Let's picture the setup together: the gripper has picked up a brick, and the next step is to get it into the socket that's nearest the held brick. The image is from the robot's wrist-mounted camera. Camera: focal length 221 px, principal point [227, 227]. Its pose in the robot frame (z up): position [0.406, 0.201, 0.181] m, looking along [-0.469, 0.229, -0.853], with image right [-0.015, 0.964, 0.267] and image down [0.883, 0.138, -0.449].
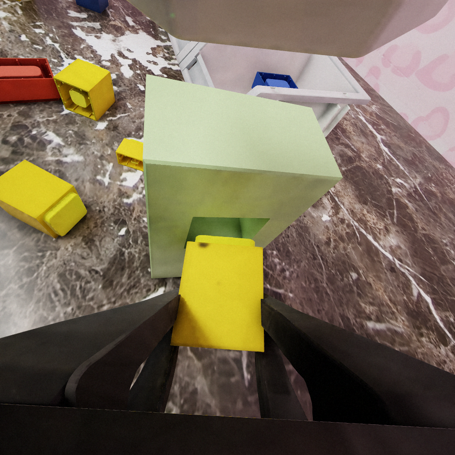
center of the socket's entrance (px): [223, 234]
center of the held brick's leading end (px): [224, 248]
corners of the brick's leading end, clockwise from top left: [195, 234], [256, 239], [247, 259], [198, 255]
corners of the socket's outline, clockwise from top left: [192, 216], [270, 218], [244, 247], [183, 248]
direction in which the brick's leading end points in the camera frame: [0.06, -0.88, 0.47]
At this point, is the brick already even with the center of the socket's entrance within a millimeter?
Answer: no
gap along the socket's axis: 8.2 mm
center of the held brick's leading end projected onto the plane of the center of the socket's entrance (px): [222, 233]
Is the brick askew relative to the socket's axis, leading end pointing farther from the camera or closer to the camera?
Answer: farther
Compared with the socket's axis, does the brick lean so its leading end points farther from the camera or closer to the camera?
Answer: farther
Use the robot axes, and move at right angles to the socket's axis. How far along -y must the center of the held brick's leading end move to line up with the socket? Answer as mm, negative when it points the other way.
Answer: -1.1
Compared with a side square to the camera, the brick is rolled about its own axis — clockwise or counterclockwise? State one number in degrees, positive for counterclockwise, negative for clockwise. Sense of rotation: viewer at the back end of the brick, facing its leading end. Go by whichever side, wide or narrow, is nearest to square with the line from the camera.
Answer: -1
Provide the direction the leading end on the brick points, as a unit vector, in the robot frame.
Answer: [-1.00, 0.05, 0.01]
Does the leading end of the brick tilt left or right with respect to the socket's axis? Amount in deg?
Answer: right, 11°
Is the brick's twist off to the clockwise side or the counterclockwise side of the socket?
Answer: counterclockwise
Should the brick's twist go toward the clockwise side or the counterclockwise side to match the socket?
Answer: clockwise
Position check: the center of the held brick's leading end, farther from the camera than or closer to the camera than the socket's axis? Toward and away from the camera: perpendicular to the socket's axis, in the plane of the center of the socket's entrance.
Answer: closer
